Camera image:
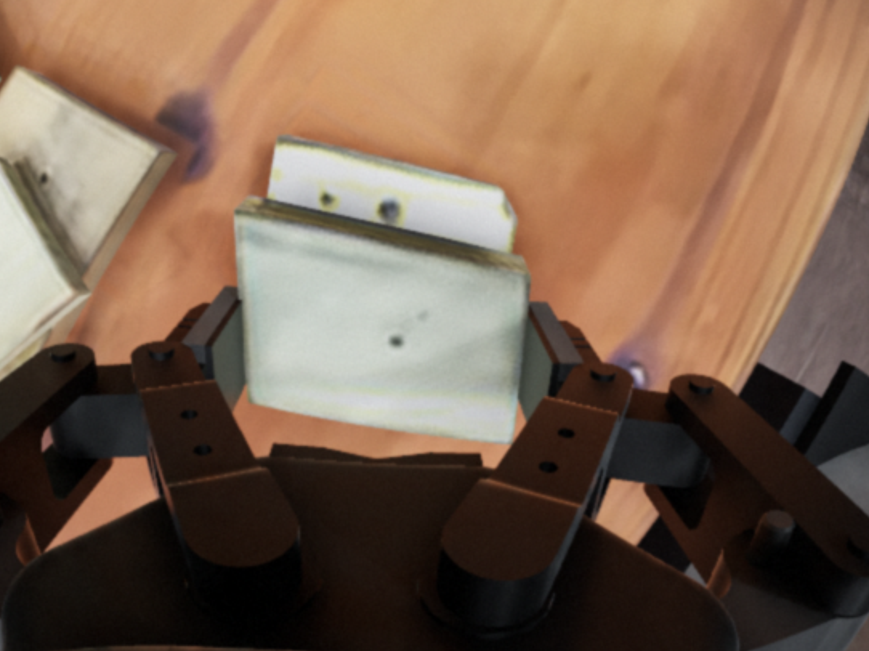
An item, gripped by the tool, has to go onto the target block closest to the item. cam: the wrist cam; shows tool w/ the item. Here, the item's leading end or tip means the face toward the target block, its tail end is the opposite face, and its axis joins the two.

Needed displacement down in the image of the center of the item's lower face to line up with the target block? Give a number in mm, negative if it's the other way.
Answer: -19.8
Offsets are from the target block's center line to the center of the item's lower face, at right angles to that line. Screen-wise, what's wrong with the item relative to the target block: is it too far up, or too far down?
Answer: It's too far down on the screen.
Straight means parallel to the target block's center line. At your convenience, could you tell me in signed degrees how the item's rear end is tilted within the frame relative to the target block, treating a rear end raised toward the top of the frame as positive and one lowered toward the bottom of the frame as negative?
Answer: -7°
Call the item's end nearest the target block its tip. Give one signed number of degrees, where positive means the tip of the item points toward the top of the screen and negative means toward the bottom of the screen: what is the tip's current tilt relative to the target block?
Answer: 7
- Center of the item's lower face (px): [383, 315]
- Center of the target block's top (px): [387, 234]
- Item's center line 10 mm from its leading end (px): [382, 330]
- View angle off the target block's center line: 6 degrees
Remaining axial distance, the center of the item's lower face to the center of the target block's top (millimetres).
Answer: Can't tell exactly when looking along the axis: roughly 0 to 14 mm. A look from the side would help.
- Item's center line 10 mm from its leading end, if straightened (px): [381, 325]
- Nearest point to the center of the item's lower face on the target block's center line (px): [386, 237]
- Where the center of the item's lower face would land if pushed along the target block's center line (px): [384, 309]
